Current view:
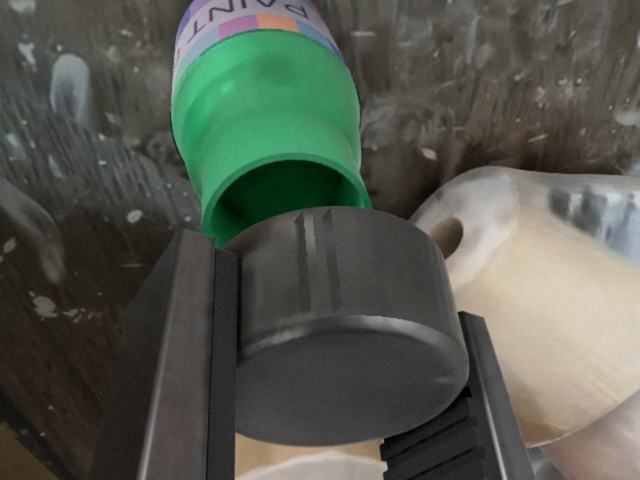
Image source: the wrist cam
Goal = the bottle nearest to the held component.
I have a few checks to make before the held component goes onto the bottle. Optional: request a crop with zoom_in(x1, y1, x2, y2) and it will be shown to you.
zoom_in(160, 20, 550, 410)
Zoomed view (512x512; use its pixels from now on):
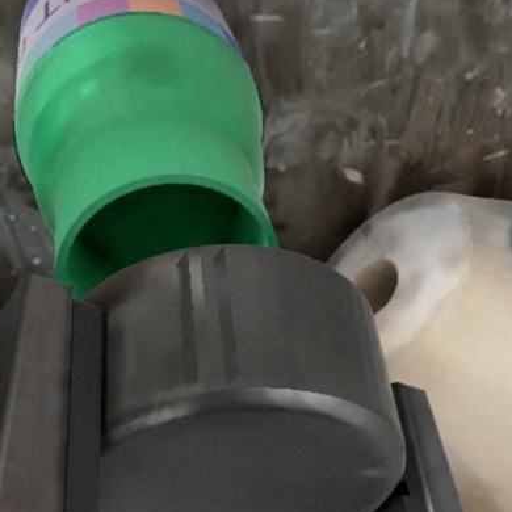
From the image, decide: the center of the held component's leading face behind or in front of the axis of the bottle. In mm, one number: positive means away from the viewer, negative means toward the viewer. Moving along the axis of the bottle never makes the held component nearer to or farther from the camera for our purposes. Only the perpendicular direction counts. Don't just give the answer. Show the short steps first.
Leading end at (217, 352), bottle at (169, 273)
Gap along the axis ≈ 14.1 mm
Pushed straight on, it lands at (198, 278)
Its miss has a component of 11.2 px away from the viewer
Scale that way ≈ 6.37 px/mm
Offset = 11.2 / 6.37 = 1.8 mm
Answer: 1.8
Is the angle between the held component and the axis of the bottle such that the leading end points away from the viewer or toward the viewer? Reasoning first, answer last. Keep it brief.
If it were straight, the held component would be seen about 43° from end-on
It's seen about 54° from end-on
Its rear end leans 54 - 43 = 11° away from the viewer, so its leading end points toward the viewer
Answer: toward
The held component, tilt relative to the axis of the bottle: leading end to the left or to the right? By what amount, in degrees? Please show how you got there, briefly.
Leading end at (217, 352)
10 mm back along its center line: (224, 429)
If it were straight, that would be at (233, 416)
The difference has a component of 10.6 px to the left
At about 9.65 px/mm, that's 10.6 / 9.65 = 1.1 mm
Its rear end leans asin(1.1 / 10) = 6° that way, so its leading end points to the right
Answer: right, 6°
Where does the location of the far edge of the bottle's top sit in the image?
(189, 355)
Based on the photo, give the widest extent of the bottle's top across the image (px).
227 px
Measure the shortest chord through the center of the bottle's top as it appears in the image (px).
181 px
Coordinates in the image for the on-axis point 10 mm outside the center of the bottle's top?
(179, 324)
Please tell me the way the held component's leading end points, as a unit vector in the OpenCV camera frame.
[-0.08, -0.76, 0.65]
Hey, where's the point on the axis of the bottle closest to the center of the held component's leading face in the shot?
(184, 347)
